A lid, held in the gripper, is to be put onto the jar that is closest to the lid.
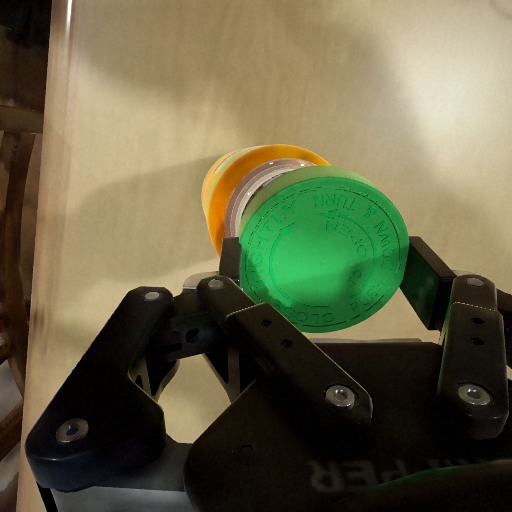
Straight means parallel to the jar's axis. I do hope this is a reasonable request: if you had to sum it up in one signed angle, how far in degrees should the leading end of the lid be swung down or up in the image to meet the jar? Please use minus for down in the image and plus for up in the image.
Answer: -10.5°

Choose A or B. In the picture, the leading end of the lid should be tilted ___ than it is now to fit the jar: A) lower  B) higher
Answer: A

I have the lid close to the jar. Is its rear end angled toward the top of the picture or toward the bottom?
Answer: Bottom

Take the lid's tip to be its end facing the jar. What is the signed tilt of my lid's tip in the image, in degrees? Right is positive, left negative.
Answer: 7.4°

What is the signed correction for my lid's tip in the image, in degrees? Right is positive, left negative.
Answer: -7.4°
